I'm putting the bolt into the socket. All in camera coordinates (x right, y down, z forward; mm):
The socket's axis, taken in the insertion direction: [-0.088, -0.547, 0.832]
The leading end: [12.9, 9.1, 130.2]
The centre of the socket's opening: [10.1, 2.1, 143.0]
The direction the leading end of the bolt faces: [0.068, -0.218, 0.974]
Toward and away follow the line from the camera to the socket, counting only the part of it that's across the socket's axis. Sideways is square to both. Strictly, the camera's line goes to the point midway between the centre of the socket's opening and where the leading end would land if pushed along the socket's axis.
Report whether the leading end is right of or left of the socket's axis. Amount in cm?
Right, 0.18 cm
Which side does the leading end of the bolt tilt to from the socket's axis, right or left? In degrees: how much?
Right, 3°
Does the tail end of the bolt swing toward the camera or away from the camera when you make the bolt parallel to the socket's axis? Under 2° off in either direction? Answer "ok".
Away
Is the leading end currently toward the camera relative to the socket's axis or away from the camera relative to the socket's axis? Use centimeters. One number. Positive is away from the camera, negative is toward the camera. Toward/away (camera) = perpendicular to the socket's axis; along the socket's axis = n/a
-0.08
